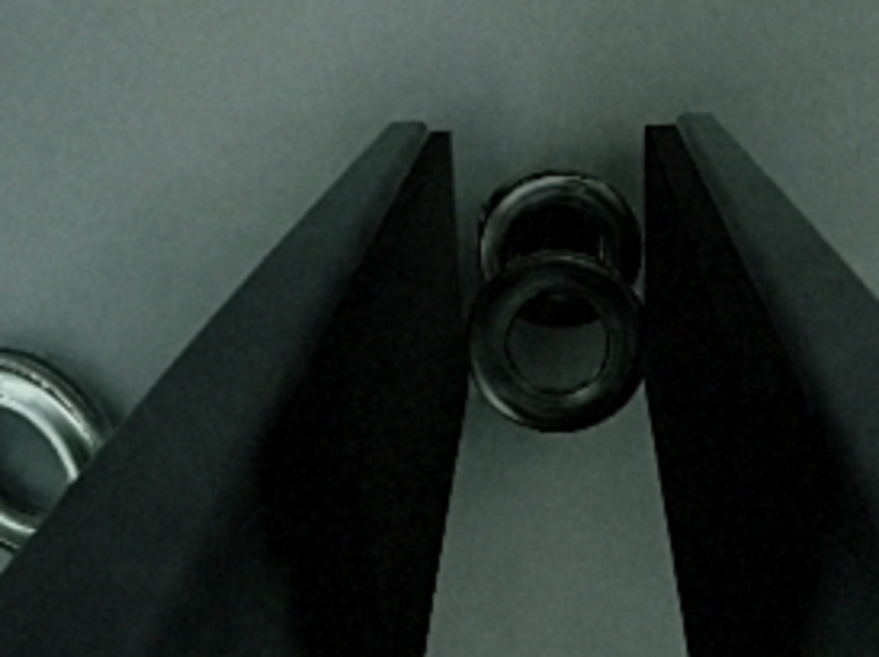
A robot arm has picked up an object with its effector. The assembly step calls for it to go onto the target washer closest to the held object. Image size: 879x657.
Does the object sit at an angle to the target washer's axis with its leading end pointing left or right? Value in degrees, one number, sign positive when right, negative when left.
0
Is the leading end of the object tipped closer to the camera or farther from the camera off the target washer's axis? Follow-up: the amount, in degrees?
10 deg farther
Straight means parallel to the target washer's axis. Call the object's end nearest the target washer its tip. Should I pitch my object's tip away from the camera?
No.
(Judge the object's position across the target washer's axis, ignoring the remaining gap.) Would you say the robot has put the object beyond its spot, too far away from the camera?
Yes
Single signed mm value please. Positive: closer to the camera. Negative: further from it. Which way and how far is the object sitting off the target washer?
-6.3
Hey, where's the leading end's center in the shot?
(557, 341)
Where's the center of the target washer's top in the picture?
(559, 252)
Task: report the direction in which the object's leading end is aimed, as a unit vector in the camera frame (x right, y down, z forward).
[-0.02, -0.09, 1.00]
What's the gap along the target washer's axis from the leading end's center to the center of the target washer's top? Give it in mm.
12.2 mm
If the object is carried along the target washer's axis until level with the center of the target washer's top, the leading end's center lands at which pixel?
(559, 302)
